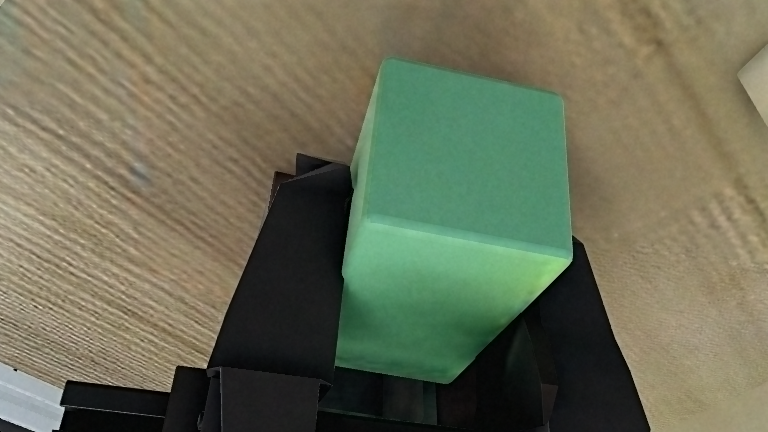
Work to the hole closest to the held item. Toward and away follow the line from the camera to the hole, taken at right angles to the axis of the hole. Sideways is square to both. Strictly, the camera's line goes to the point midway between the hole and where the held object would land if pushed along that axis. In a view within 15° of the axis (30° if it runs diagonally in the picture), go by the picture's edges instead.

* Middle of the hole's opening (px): [353, 343]
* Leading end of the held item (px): [388, 307]
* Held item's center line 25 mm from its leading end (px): [417, 255]
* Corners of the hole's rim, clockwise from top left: [290, 271], [419, 296], [423, 423], [273, 399]
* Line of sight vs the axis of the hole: 35°
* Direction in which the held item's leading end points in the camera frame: [-0.21, 0.49, 0.84]
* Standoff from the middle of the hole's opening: 5 mm
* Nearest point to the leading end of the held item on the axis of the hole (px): [360, 330]
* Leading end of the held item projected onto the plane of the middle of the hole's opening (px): [381, 320]

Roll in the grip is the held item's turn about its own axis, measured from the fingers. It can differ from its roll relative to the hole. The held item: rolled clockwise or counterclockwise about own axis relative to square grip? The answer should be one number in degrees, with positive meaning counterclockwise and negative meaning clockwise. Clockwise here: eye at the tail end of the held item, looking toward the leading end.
-1

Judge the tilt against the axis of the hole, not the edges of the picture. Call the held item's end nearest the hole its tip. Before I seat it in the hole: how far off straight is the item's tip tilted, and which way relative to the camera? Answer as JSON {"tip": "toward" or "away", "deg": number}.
{"tip": "away", "deg": 13}

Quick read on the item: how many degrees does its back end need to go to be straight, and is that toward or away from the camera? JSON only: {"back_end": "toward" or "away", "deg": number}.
{"back_end": "away", "deg": 13}

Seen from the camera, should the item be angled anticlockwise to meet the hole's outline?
Yes

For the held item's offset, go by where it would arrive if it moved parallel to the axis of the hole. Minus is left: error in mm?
3 mm

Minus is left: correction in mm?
-3 mm

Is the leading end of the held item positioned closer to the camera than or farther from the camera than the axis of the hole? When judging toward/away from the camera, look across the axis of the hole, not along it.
Farther

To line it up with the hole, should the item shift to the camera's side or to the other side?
the camera's side
